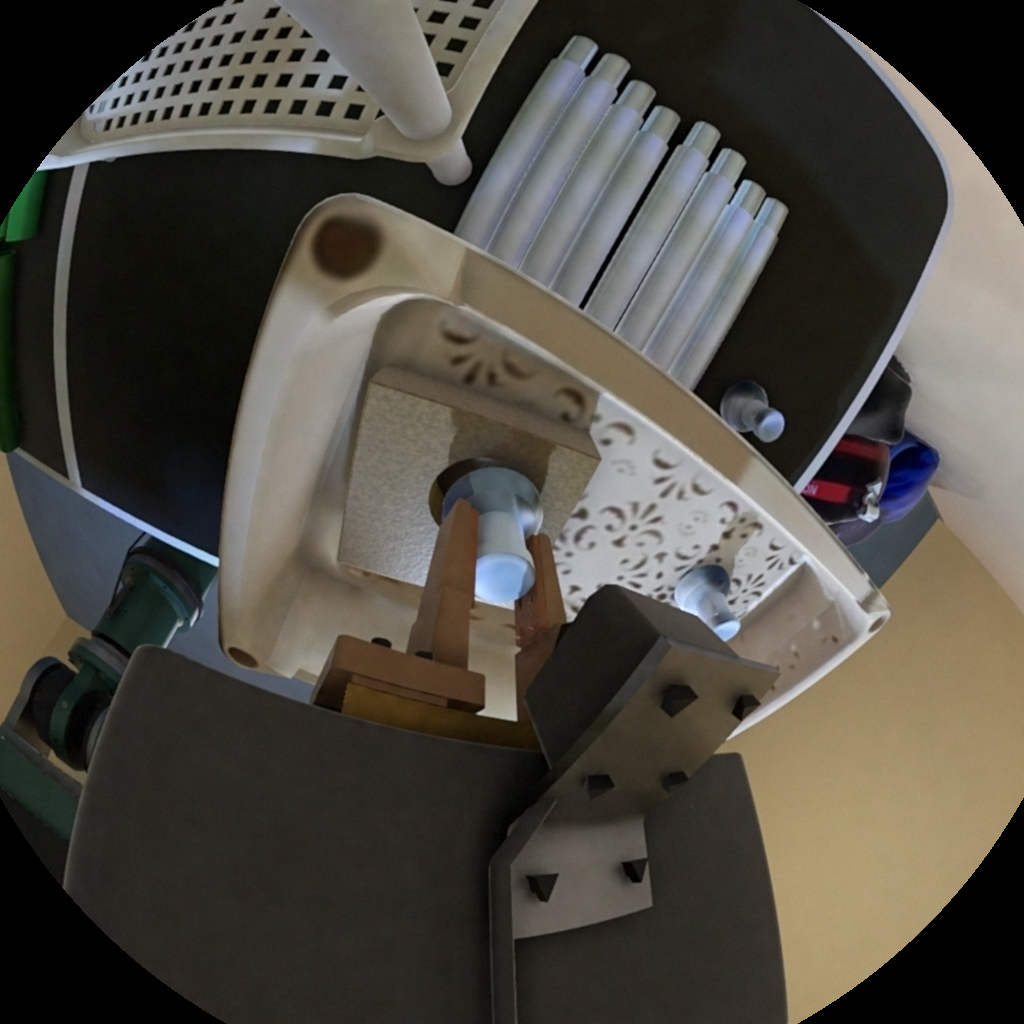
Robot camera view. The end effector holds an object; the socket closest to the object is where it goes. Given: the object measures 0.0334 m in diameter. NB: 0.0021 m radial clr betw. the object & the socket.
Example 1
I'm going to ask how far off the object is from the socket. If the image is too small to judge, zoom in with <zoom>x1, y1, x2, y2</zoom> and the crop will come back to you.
<zoom>400, 400, 650, 650</zoom>
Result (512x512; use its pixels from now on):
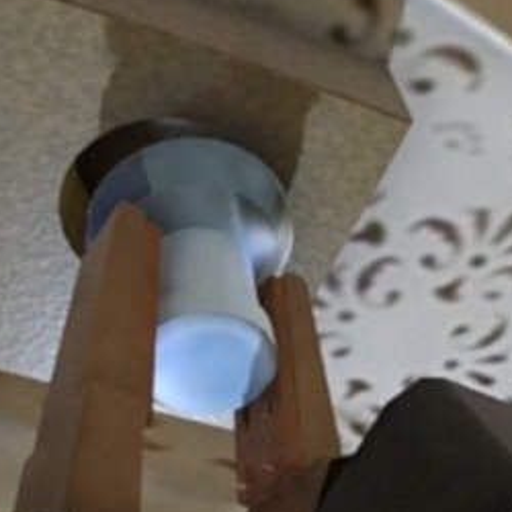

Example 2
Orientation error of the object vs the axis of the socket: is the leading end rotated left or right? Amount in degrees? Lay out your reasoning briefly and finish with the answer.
Leading end at [188, 227]
30 mm back along its center line: [203, 351]
If it were straight, that would be at [185, 352]
The difference has a component of 18.1 px right
At about 7.32 px/mm, that's 18.1 / 7.32 = 2.5 mm
Its tail end leans asin(2.5 / 30) = 5° that way, so its leading end points left
Final answer: 5° left

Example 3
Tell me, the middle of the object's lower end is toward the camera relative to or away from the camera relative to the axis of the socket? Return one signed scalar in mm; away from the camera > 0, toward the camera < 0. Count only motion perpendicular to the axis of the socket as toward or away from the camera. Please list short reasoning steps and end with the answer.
Leading end at [188, 227], socket at [165, 214]
Gap along the axis ≈ 7.2 mm
Pushed straight in, it lands at [189, 203]
Its miss has a component of 12.1 px toward the camera
Scale that way ≈ 4.81 px/mm
Offset = 12.1 / 4.81 = 2.5 mm
Final answer: -2.5

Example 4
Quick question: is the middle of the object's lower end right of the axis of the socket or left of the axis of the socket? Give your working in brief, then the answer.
Leading end at [188, 227], socket at [165, 214]
Gap along the axis ≈ 7.2 mm
Pushed straight in, it lands at [189, 203]
Its miss has a component of 23.8 px right
Scale that way ≈ 5.77 px/mm
Offset = 23.8 / 5.77 = 4.1 mm
Final answer: Right

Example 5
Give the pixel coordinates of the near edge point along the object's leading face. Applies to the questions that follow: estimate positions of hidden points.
[194, 137]

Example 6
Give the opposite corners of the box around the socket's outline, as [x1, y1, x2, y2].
[58, 118, 273, 297]

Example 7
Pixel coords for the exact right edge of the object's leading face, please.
[288, 227]

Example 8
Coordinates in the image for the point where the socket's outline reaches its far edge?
[162, 298]

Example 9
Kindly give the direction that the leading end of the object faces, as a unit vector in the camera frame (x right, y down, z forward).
[-0.11, -0.57, 0.82]

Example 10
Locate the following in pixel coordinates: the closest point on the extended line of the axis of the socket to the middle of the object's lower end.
[163, 238]

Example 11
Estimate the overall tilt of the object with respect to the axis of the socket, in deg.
5
